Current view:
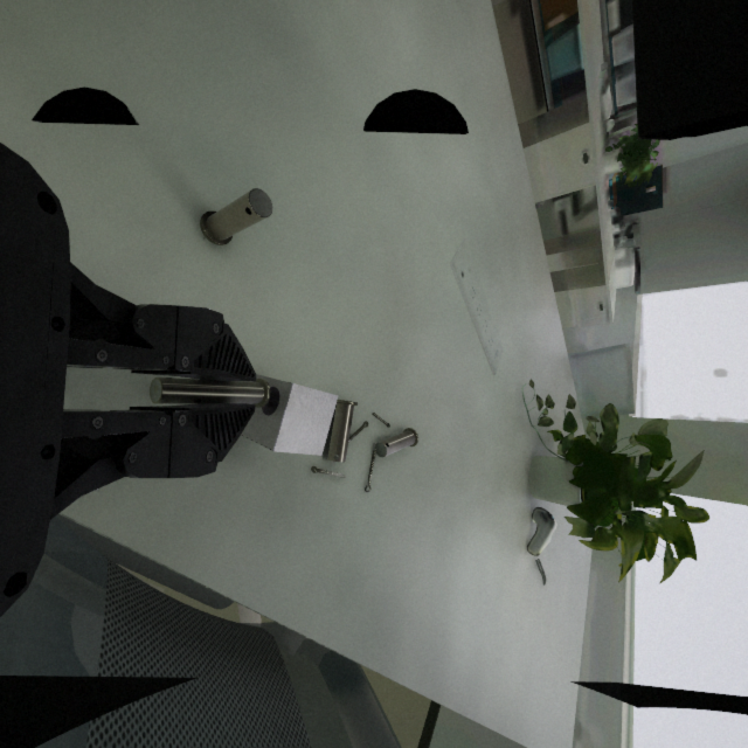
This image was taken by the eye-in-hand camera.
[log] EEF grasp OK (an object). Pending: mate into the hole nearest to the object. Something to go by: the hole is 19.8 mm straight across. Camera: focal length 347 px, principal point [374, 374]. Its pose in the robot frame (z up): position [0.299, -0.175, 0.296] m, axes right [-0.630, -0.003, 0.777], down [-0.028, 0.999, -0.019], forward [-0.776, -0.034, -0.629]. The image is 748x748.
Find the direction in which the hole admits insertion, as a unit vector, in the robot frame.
[-0.98, 0.21, 0.00]
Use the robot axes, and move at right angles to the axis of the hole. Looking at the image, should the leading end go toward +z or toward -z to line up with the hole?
-z
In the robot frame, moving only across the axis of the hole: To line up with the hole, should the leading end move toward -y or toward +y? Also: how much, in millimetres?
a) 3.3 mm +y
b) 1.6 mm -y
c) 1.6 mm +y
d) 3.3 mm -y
a
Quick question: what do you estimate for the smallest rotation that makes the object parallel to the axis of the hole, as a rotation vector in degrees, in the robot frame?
[1, 5, -10]
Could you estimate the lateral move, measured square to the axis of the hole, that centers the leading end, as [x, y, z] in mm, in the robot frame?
[0.7, 3.3, -3.7]
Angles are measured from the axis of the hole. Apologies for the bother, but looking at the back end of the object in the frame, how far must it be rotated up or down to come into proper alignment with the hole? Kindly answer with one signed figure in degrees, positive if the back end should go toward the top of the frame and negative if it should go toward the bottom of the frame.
+10°
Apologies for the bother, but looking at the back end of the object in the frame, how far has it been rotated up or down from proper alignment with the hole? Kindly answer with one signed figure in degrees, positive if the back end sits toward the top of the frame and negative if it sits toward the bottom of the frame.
-10°
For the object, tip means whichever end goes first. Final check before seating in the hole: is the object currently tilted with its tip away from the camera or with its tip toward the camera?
It is tilted with its tip 6° away from the camera.
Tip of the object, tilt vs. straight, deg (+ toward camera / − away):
-6°
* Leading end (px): [261, 392]
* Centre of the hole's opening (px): [270, 400]
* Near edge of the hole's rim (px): [279, 402]
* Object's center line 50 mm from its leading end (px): [182, 391]
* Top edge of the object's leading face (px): [263, 378]
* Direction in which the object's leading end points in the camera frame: [0.56, 0.06, 0.82]
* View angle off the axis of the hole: 56 degrees
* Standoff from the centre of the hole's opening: 10.4 mm
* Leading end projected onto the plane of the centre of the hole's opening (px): [274, 396]
